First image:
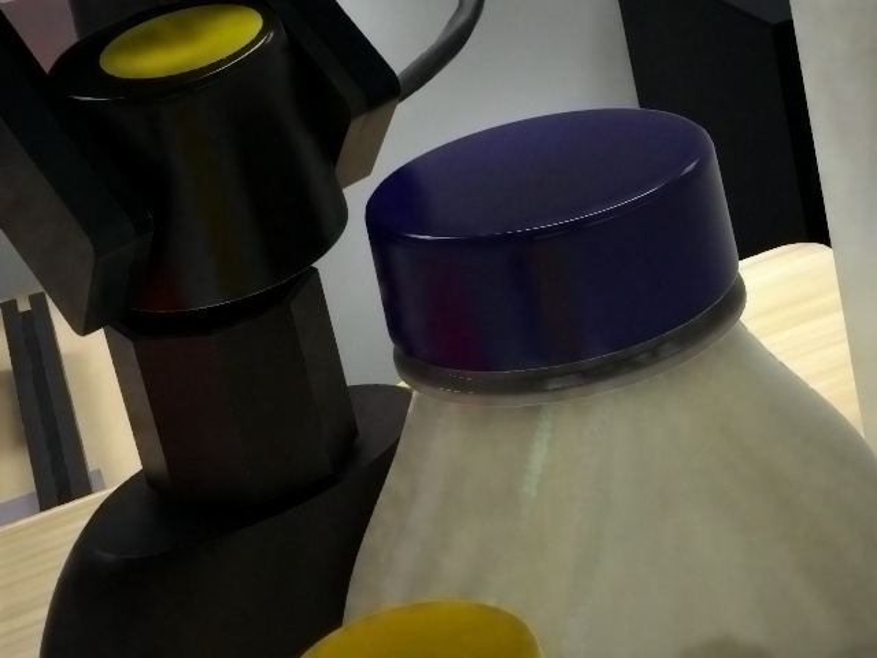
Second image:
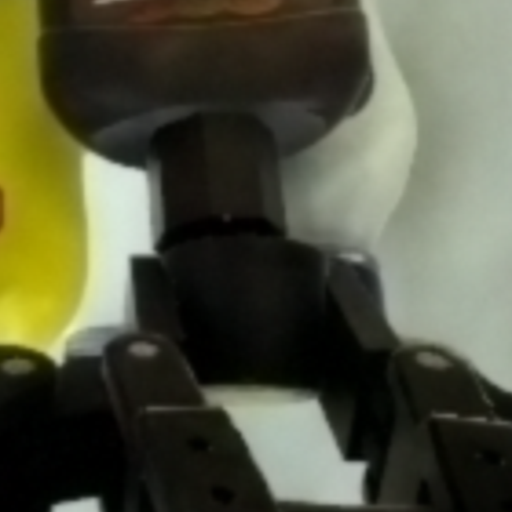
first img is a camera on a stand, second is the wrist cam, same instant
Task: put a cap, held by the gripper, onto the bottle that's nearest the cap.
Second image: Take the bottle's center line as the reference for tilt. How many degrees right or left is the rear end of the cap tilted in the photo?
5° left.
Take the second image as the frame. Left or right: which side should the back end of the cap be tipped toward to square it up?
Right
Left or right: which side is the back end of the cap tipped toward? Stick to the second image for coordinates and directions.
Left
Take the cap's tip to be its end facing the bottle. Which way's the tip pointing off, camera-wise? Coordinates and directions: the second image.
Toward the camera.
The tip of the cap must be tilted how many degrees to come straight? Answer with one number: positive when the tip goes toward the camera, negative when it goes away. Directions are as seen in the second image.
-4°
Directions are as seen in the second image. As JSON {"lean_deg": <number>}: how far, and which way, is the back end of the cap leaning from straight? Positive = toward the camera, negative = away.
{"lean_deg": -4}
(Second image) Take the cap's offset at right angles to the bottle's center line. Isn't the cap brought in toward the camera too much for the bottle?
Yes
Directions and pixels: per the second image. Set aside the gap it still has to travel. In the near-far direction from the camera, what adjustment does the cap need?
Move it farther from the camera.
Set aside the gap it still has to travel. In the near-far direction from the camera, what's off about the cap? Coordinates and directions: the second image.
It's too near the camera.
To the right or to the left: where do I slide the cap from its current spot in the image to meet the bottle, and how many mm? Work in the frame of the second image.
To the left, 4 mm
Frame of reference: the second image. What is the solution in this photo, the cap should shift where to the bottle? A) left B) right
A
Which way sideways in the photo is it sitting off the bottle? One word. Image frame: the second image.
right
